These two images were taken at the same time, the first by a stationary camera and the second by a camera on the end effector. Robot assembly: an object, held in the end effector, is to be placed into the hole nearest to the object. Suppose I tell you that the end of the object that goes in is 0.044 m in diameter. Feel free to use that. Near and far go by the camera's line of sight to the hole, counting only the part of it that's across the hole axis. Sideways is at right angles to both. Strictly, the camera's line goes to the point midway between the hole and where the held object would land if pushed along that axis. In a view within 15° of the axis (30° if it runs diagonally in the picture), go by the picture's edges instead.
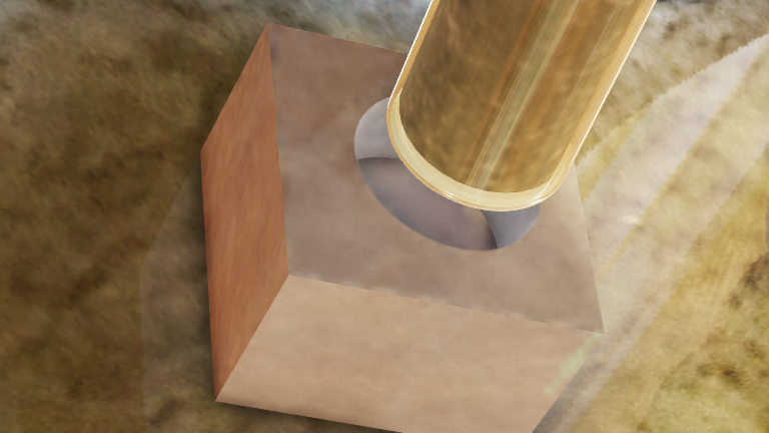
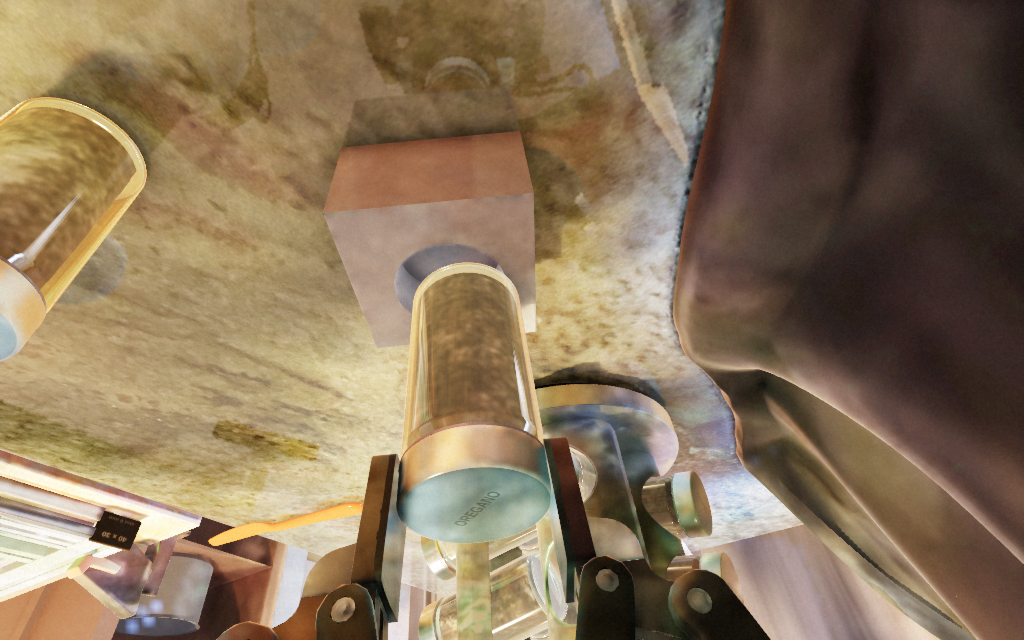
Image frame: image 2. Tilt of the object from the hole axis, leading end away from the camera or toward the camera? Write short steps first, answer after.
If it were straight, the object would be seen about 45° from end-on
It's seen about 39° from end-on
Its tail end leans 45 - 39 = 6° toward the camera, so its leading end points away from the camera
Answer: Away
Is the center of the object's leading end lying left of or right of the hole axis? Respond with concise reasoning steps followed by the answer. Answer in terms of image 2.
Leading end at (466, 302), hole at (450, 287)
Gap along the axis ≈ 4.2 mm
Pushed straight in, it lands at (466, 295)
Its miss has a component of 15.3 px right
Scale that way ≈ 2.38 px/mm
Offset = 15.3 / 2.38 = 6.4 mm
Answer: Right
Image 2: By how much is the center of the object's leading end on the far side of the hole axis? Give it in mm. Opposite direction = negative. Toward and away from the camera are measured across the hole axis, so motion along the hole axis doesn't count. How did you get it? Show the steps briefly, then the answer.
Image 2: leading end at (466, 302), hole at (450, 287)
Image 1: leading end at (474, 143), hole at (448, 170)
Let g be the gap along the axis, d the offset away from image 2's camera, and s the offset to the right in image 2
s ≈ 6.4 mm
In image 2 it looks 6.3 mm out along the axis: 0.68 g + 0.73 d - 0.02 s = 6.3
In image 1 it looks 1.9 mm across the axis (right is positive): 0.92 d - 0.39 s = 1.9
Solving: g = 4.3 mm, d = 4.8 mm
Answer: +4.8
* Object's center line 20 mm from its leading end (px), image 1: (502, 84)
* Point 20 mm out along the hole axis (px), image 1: (484, 113)
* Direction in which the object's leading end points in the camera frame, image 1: [-0.29, 0.64, 0.71]
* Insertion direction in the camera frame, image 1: [-0.38, 0.62, 0.69]
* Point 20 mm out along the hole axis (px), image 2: (451, 322)
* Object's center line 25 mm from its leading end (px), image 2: (468, 343)
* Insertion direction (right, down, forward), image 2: [-0.09, -0.73, 0.68]
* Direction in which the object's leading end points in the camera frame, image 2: [-0.10, -0.66, 0.75]
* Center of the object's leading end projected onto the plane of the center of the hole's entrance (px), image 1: (467, 155)
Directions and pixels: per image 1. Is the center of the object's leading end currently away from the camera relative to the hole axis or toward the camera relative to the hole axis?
Away
